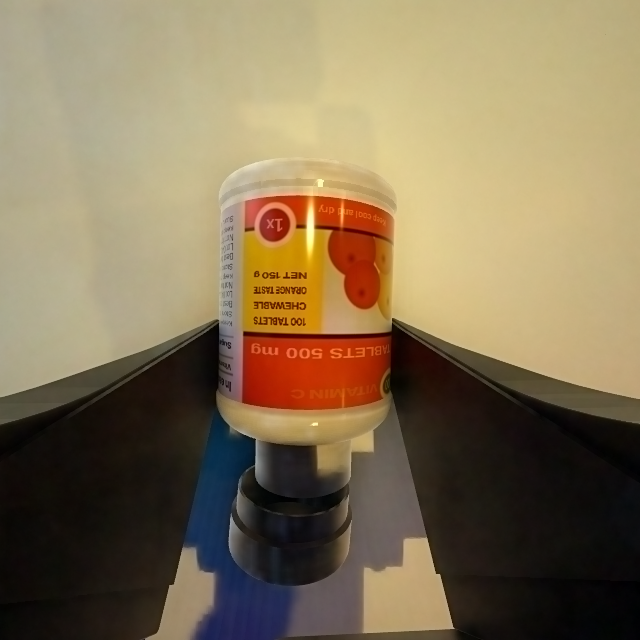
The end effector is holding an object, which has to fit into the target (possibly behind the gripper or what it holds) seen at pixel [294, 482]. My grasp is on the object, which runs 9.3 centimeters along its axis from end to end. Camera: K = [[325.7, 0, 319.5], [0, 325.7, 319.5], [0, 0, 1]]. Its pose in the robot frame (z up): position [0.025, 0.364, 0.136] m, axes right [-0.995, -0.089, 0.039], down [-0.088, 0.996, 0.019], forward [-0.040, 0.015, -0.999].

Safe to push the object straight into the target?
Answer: Not yet. Tilt the object's back end 4 deg right, pivoting on its leading end. Move the object 3 mm left and 2 mm toward the camera. Then slide it straight in.
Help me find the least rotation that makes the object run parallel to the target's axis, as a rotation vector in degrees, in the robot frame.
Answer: [0, 0, -4]
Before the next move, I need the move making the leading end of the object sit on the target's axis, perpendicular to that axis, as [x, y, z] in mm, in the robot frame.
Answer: [2.6, 0.0, 2.1]
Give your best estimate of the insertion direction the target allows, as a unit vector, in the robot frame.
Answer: [0.00, 1.00, 0.00]
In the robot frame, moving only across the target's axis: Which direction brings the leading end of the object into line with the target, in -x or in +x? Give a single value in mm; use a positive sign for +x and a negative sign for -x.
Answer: 3
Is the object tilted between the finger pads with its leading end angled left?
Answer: Yes
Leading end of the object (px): (303, 471)
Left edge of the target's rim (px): (241, 478)
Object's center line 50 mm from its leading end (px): (306, 323)
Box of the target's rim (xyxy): [240, 458, 346, 514]
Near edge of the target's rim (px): (291, 514)
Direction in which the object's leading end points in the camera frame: [-0.02, 1.00, 0.03]
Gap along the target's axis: 3 mm
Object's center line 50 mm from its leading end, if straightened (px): (316, 323)
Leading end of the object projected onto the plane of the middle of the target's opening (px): (302, 479)
